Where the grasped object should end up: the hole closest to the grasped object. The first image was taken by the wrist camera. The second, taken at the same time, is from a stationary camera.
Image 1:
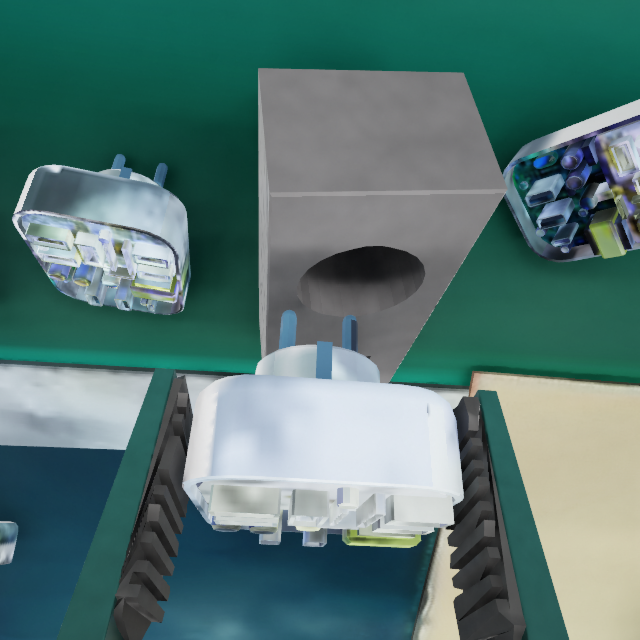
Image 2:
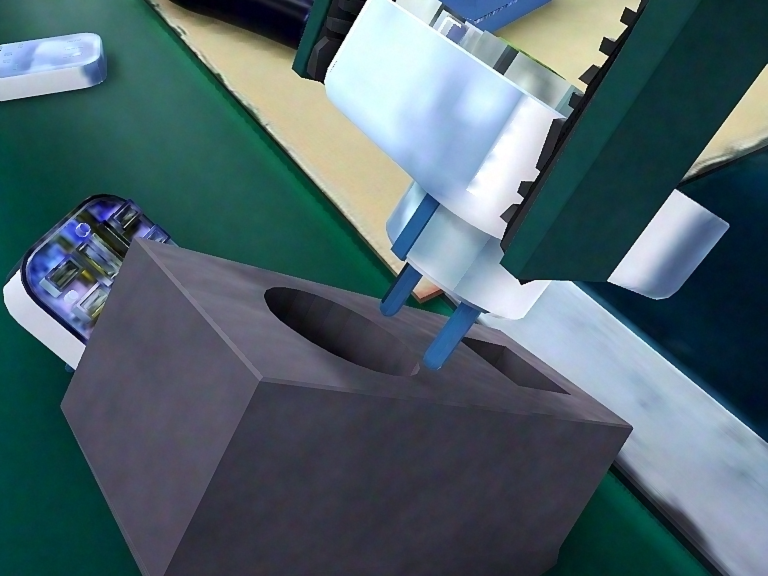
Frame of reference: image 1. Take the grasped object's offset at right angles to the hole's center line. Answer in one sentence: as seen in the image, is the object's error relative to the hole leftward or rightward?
Its error is leftward.

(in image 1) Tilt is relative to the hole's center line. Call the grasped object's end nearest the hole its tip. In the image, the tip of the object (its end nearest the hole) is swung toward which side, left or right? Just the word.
right

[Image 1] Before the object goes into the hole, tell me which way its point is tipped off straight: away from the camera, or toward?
Away

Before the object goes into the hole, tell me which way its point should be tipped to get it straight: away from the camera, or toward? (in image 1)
Toward

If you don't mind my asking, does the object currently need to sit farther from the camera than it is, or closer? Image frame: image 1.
closer
